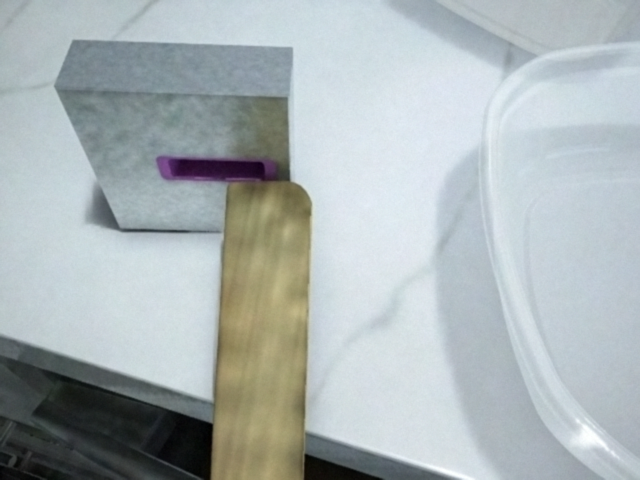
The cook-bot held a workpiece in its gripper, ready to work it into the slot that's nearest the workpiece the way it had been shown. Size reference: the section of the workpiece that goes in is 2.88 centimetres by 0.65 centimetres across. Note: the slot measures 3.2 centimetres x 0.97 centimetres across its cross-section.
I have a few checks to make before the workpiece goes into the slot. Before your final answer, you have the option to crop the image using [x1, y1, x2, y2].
[30, 90, 420, 480]
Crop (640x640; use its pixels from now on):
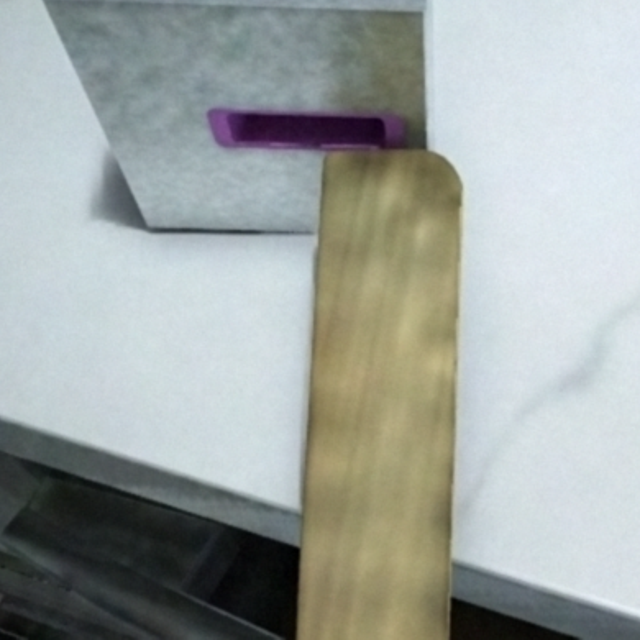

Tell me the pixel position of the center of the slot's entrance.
(307, 131)

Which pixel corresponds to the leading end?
(396, 154)

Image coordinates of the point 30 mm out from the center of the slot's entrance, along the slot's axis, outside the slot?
(288, 253)

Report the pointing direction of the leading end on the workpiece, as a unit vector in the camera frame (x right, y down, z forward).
[0.01, -0.87, 0.49]

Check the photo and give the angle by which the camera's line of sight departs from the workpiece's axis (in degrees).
55

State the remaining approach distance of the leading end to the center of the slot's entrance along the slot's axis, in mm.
1.8 mm

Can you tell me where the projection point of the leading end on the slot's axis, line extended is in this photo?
(306, 137)

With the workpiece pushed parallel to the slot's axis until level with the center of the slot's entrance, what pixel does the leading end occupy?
(397, 147)

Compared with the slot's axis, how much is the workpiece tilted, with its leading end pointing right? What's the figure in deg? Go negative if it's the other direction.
-1

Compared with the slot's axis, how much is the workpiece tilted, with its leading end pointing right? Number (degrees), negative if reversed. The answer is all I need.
-1

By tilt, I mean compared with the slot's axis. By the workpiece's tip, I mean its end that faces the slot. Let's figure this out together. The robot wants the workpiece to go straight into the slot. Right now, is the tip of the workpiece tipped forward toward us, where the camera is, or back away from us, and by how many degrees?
Forward toward us, 4 degrees.

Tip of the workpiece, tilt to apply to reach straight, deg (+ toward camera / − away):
-4°

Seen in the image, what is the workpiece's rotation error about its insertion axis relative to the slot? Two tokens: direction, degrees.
clockwise 4

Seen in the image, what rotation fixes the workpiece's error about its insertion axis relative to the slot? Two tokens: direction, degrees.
anticlockwise 4

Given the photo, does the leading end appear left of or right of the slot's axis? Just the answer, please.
right

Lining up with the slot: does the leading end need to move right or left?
left

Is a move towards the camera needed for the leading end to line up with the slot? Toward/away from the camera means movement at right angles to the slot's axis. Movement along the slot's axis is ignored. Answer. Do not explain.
yes

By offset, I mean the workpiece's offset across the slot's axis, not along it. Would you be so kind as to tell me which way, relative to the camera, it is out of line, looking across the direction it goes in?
Away from the camera
